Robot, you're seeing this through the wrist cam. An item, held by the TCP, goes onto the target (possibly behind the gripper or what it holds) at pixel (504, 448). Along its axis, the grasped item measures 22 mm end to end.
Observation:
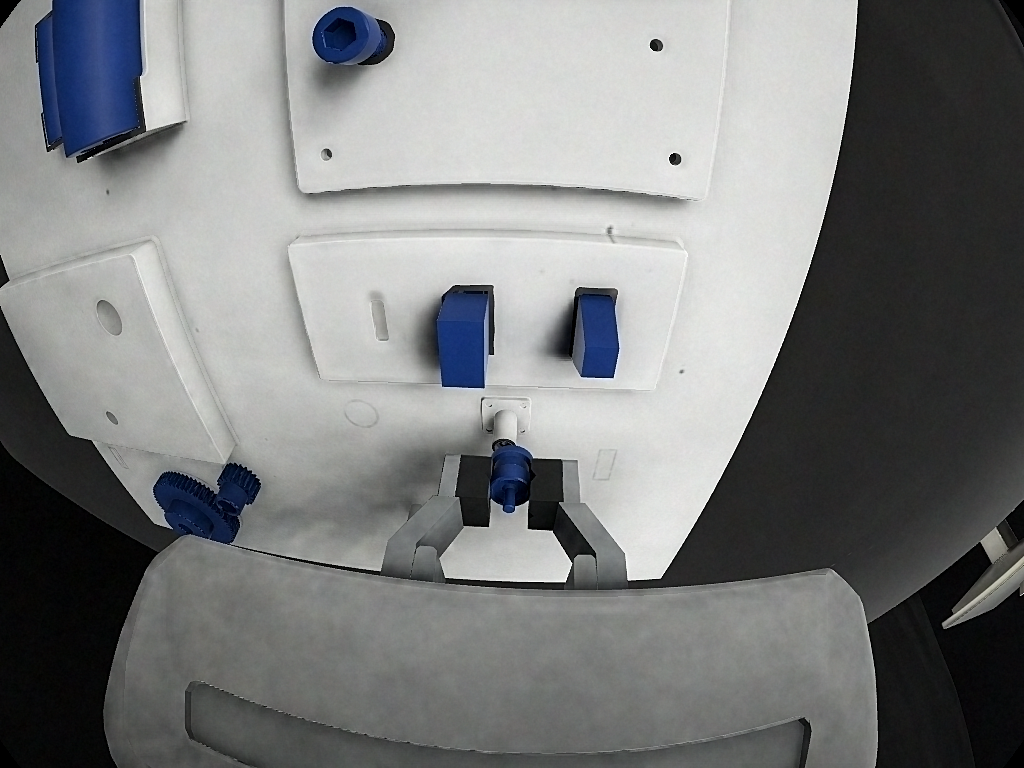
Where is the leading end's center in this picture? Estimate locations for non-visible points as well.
(511, 461)

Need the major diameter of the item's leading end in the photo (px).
44 px

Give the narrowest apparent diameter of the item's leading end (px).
33 px

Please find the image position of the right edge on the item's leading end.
(533, 462)

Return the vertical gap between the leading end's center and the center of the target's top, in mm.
5.9 mm

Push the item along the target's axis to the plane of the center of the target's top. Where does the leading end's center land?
(512, 448)

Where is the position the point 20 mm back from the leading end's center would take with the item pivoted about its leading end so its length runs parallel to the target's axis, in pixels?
(510, 509)

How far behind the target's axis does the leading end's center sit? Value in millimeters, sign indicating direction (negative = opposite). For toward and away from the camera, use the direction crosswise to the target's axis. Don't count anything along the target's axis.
-0.2

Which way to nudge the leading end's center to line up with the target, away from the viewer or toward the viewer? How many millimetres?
away, 0.2 mm

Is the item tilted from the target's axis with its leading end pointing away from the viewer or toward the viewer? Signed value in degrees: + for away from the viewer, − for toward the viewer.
7

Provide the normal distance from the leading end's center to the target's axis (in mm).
2.9 mm
